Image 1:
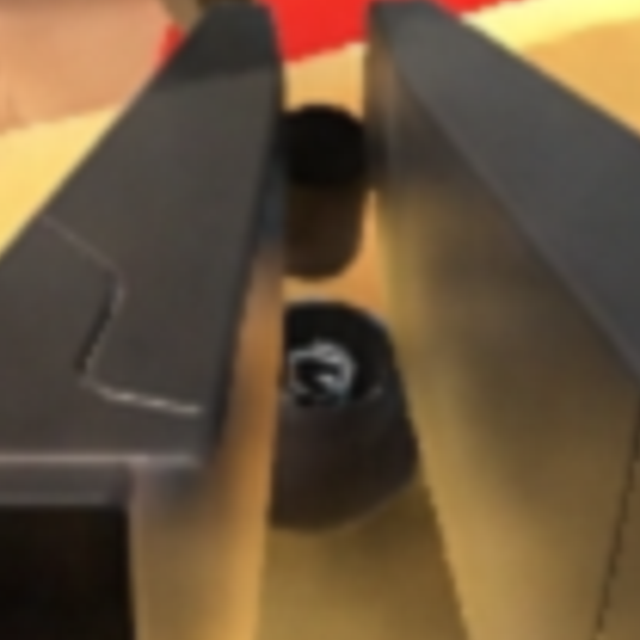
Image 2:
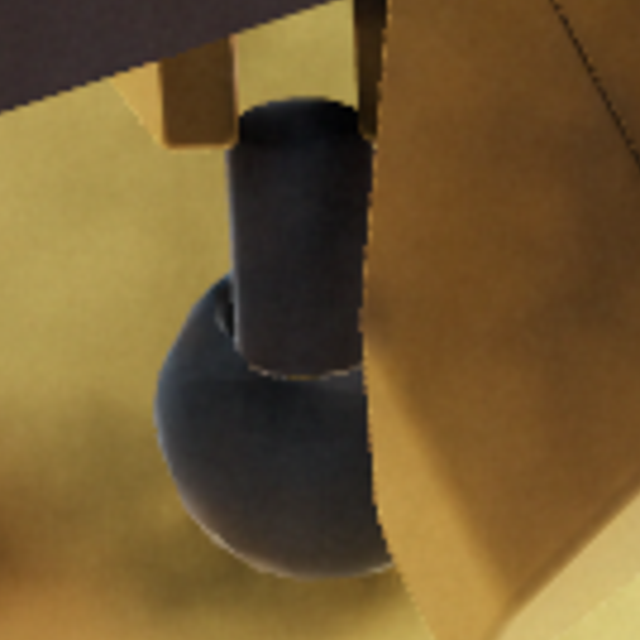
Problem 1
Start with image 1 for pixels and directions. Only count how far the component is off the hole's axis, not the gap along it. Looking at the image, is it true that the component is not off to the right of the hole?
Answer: Yes
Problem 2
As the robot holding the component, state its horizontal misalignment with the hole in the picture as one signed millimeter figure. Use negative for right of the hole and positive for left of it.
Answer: +2.4 mm
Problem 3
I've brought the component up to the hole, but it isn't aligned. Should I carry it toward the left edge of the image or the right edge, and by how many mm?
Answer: The right edge, 2.4 mm
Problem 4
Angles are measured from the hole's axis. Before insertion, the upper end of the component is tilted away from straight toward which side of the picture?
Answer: Left
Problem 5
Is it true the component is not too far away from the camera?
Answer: No
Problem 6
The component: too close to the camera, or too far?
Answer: Too far
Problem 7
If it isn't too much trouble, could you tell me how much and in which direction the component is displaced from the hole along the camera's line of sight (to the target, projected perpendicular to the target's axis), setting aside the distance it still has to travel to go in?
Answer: 8.6 mm away from the camera
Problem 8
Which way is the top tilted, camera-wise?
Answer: Toward the camera.
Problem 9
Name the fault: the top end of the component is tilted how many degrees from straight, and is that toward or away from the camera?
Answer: 13 degrees toward the camera
